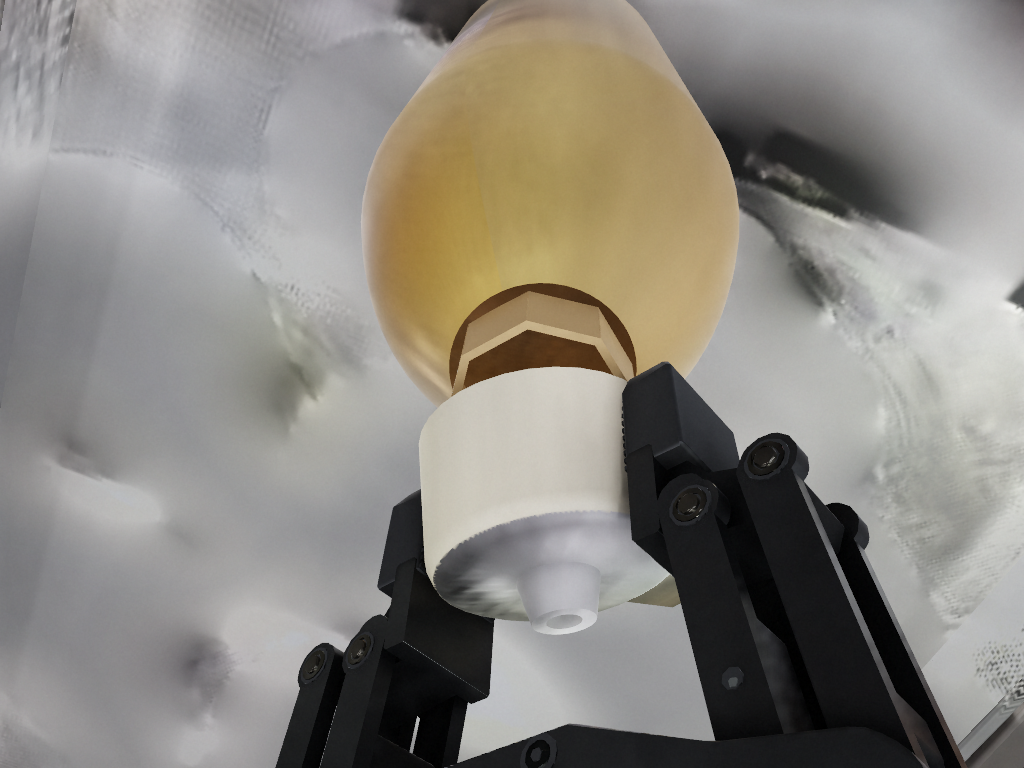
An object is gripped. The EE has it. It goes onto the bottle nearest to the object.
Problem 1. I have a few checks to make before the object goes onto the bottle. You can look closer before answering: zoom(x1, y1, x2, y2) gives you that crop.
zoom(250, 220, 770, 740)
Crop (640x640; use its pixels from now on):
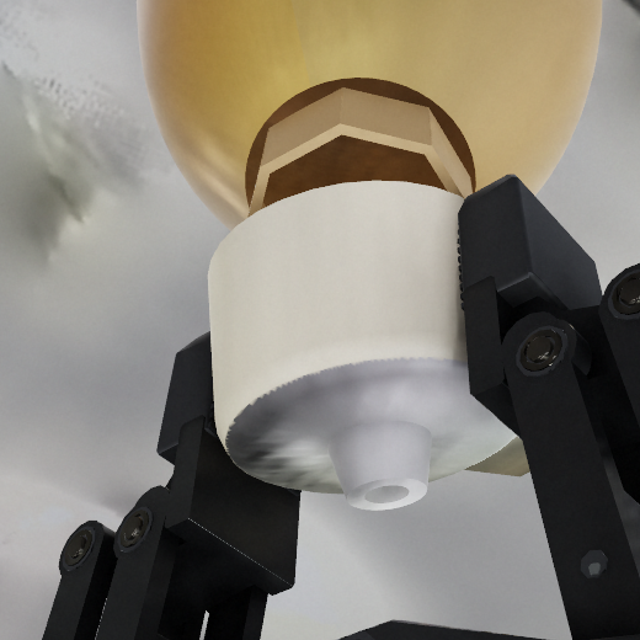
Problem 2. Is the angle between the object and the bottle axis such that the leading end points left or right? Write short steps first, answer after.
Leading end at (354, 262)
30 mm back along its center line: (383, 487)
If it were straight, that would be at (347, 408)
The difference has a component of 40.9 px right
At about 9.37 px/mm, that's 40.9 / 9.37 = 4.4 mm
Its rear end leans asin(4.4 / 30) = 8° that way, so its leading end points left
Answer: Left
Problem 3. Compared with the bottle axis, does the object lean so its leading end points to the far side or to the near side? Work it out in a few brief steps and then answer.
Leading end at (354, 262)
30 mm back along its center line: (383, 487)
If it were straight, that would be at (347, 408)
The difference has a component of 97.4 px to the far side
At about 7.42 px/mm, that's 97.4 / 7.42 = 13.1 mm
Its rear end leans asin(13.1 / 30) = 26° that way, so its leading end points to the near side
Answer: Near side
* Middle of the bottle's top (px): (357, 232)
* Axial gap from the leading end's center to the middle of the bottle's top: 8.3 mm
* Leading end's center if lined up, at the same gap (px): (356, 263)
